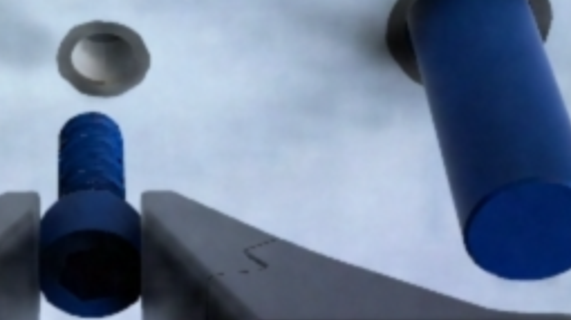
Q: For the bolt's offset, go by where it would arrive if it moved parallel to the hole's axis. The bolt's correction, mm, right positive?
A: 1.6 mm
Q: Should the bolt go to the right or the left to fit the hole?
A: It should go to the right.
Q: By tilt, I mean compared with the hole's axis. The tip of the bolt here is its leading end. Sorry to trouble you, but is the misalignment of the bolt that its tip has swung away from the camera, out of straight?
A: Yes
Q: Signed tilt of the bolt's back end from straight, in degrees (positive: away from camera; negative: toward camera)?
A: -7°
